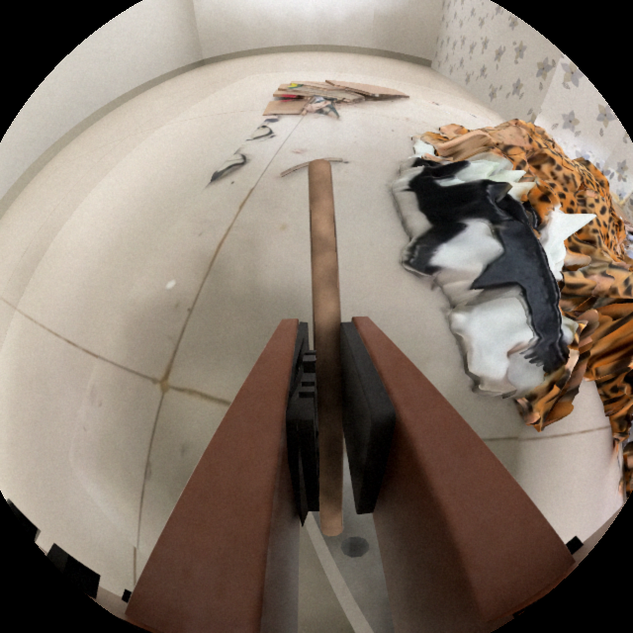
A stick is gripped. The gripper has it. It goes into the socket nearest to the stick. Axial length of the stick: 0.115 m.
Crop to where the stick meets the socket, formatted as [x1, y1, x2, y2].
[260, 430, 420, 590]
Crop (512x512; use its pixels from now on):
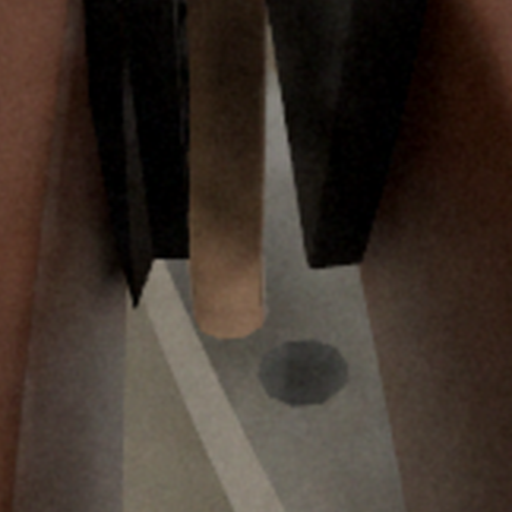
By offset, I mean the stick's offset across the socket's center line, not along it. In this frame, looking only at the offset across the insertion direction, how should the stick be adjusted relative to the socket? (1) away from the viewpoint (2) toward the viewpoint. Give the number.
2
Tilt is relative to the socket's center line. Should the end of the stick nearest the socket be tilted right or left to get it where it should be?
left
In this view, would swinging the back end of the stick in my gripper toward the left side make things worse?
Yes
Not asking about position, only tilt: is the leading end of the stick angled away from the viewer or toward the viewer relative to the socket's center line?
toward
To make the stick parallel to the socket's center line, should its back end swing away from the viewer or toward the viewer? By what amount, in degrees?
9° toward
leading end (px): (230, 316)
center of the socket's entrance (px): (303, 372)
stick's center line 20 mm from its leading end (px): (226, 164)
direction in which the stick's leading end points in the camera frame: [0.04, 0.99, -0.09]
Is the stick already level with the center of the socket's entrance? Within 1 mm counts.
no
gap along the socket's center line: 0.6 cm
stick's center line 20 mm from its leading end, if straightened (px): (230, 185)
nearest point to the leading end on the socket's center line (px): (307, 340)
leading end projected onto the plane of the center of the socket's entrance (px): (229, 347)
